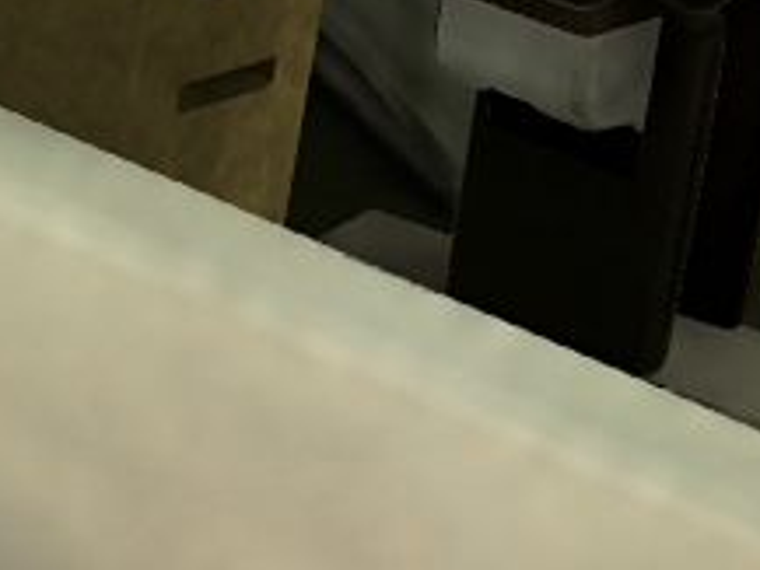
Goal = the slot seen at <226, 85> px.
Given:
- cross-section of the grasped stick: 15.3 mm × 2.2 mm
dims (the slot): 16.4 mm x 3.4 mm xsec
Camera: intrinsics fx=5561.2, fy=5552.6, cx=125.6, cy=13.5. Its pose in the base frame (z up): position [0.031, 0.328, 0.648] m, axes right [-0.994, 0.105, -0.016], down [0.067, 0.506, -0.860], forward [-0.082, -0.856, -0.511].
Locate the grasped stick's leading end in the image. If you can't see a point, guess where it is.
(336, 233)
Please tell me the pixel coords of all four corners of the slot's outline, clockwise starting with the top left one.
(180, 84), (277, 55), (272, 86), (174, 115)
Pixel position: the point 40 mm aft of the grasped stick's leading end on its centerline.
(679, 356)
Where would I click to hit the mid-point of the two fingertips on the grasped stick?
(601, 333)
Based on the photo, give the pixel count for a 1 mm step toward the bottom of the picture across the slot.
9.9
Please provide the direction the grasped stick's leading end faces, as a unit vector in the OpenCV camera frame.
[-0.79, -0.27, 0.56]
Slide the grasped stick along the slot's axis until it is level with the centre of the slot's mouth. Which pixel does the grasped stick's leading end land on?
(168, 163)
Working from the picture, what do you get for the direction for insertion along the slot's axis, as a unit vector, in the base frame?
[0.71, -0.71, 0.00]
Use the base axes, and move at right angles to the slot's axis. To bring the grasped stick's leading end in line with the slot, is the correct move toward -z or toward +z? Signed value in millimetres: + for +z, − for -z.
4.5
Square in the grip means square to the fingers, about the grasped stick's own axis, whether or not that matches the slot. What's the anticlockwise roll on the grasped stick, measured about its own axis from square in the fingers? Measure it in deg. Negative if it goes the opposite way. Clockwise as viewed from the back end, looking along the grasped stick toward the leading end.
7
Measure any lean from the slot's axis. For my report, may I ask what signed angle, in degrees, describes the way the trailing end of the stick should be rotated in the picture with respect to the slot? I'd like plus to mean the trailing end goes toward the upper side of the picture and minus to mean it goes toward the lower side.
-2°
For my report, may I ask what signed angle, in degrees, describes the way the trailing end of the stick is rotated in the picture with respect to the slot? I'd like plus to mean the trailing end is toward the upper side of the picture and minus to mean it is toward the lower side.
+2°
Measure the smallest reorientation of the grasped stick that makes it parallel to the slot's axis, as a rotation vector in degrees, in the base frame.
[-2, -2, -1]
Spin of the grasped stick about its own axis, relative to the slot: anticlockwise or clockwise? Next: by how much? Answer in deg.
Anticlockwise, 7°
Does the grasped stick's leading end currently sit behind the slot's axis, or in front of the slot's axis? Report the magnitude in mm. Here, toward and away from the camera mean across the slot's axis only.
In front, 4.6 mm
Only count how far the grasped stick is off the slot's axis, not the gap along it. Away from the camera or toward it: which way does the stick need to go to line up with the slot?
away
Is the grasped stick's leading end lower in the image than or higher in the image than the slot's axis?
Lower
